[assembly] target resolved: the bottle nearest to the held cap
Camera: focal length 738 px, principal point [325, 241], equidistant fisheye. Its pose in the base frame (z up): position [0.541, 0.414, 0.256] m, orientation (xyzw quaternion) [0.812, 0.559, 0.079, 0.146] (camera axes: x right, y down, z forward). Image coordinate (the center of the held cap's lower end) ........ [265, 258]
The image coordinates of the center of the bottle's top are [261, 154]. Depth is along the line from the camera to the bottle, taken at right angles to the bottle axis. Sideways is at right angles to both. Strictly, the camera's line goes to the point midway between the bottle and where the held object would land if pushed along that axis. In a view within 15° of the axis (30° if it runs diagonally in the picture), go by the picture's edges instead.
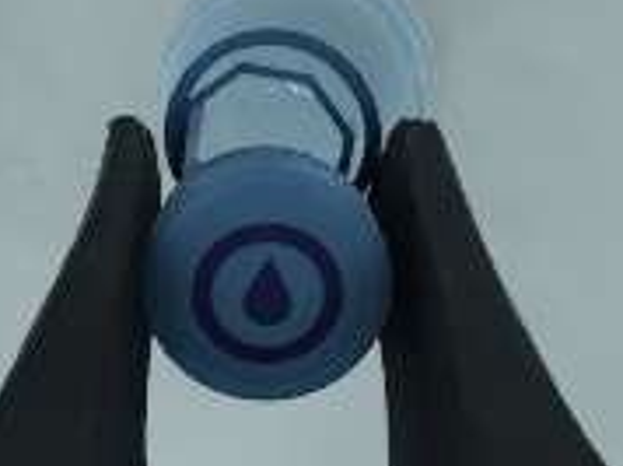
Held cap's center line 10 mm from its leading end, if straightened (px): [256, 286]
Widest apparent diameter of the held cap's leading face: 229 px
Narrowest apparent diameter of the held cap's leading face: 215 px
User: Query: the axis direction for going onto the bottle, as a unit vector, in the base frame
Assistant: [0.00, 0.00, -1.00]
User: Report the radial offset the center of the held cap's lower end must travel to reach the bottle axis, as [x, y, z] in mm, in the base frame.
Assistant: [-13.0, 4.5, 0.0]
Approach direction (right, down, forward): [0.03, -0.33, 0.94]
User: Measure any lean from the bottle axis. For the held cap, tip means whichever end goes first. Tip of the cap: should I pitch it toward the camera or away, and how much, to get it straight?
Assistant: Toward, 4°
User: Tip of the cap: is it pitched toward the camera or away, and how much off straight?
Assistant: Away, 4°
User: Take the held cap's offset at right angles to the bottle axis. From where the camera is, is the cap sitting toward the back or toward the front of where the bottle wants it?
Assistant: back
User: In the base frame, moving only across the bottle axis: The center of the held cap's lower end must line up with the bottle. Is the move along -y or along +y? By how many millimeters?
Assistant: 5 mm +y
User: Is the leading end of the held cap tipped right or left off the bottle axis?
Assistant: Left
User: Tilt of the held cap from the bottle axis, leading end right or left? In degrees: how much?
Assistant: 7° left
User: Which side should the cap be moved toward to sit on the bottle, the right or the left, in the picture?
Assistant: left
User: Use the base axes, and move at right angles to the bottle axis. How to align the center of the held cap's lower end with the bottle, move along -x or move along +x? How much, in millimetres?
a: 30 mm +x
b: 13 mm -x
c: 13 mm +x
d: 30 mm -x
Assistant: b
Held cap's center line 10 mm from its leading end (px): [267, 285]
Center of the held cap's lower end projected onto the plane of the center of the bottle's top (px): [267, 251]
